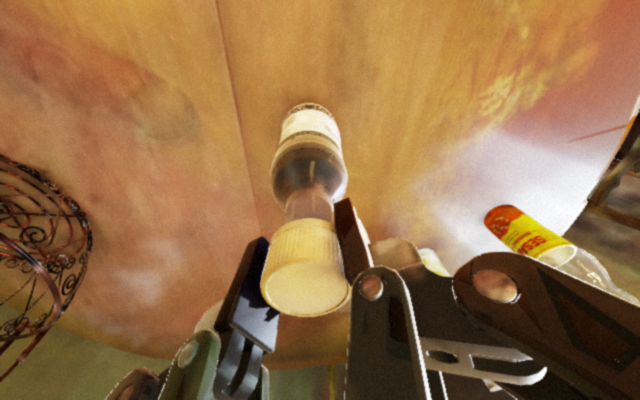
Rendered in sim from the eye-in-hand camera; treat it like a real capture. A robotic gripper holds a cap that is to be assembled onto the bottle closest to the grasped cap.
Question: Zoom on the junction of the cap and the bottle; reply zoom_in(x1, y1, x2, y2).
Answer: zoom_in(230, 180, 370, 320)
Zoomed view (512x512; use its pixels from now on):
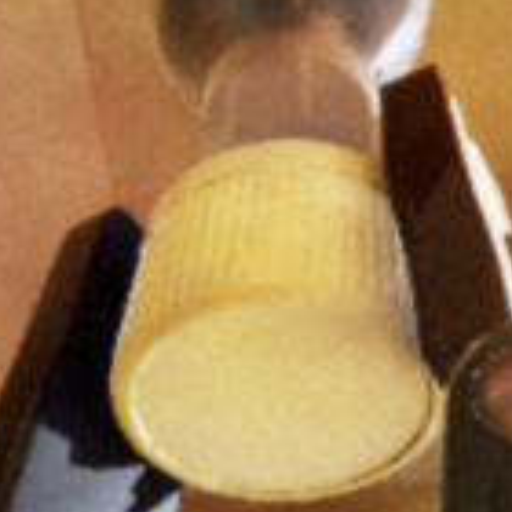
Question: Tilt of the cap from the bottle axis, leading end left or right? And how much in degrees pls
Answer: 1° right
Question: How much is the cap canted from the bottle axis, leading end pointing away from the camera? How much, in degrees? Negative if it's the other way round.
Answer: 1
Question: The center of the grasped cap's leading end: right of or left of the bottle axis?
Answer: Left
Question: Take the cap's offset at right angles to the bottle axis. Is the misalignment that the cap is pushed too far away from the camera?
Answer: No
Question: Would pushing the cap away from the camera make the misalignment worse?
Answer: No
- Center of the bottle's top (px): (301,200)
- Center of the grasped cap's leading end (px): (290,256)
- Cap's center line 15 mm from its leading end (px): (289,366)
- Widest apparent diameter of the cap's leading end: 286 px
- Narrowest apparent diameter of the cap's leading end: 212 px
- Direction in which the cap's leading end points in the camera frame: [-0.04, -0.51, 0.86]
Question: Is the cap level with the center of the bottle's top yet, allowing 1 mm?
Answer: No
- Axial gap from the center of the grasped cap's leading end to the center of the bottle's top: 11.7 mm
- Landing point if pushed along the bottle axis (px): (289,189)
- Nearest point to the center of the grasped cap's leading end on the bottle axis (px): (303,267)
